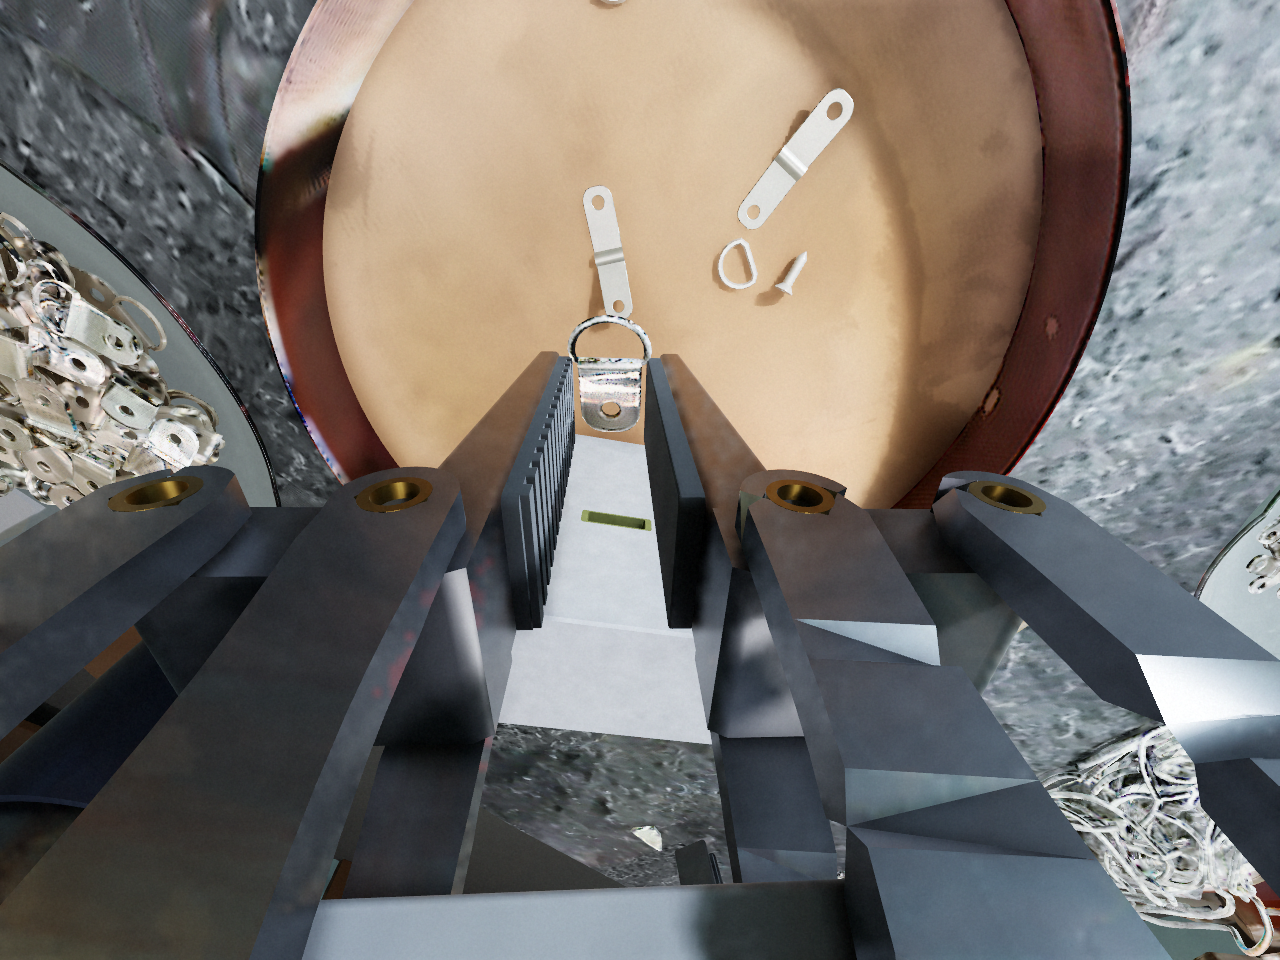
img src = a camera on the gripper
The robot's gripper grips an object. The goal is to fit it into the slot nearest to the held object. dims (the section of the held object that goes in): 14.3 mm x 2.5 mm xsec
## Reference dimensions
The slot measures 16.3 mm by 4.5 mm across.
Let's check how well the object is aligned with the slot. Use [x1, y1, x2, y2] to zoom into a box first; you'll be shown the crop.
[390, 260, 710, 580]
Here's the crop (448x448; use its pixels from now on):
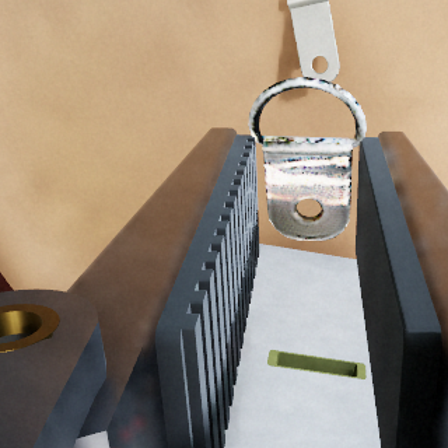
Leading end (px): (309, 239)
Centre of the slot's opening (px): (317, 364)
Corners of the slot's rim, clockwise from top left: (277, 351), (357, 363), (357, 377), (275, 365)
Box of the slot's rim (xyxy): [275, 351, 357, 377]
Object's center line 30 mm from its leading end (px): (306, 80)
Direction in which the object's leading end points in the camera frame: [-0.03, 0.71, 0.70]
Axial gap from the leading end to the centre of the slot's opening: 27 mm
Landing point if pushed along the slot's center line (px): (289, 359)
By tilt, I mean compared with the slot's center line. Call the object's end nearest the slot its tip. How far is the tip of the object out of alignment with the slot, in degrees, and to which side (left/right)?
8 degrees, right
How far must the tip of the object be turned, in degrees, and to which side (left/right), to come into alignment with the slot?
8 degrees, left
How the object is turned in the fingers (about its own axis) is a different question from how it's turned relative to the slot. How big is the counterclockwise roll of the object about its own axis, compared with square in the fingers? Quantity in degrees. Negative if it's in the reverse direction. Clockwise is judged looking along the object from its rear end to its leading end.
-3
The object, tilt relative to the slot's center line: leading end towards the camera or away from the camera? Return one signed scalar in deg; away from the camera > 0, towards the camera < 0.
14
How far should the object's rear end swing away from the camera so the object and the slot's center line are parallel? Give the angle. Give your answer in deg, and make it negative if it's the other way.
14
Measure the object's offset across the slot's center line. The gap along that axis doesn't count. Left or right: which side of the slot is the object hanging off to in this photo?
left
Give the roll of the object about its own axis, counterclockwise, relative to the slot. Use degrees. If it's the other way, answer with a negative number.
0
